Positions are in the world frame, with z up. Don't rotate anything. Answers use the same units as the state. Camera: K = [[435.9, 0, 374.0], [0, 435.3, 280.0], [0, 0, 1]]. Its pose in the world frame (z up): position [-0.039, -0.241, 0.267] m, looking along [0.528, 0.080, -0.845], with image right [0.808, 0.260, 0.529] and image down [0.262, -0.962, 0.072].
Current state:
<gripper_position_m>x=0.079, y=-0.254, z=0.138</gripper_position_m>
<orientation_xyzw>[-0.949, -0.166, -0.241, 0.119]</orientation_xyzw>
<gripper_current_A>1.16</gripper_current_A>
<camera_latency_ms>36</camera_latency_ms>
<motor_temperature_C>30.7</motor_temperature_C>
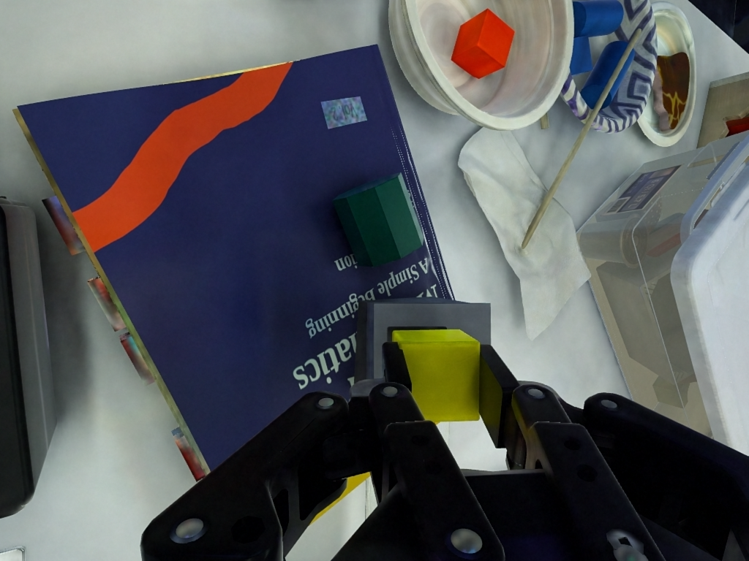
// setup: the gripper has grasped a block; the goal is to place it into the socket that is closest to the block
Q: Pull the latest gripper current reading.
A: 1.16 A
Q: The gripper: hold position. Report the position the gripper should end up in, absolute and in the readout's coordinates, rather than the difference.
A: x=0.079, y=-0.254, z=0.138
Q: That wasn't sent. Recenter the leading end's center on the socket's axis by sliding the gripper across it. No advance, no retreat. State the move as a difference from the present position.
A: x=0.003, y=0.000, z=0.001
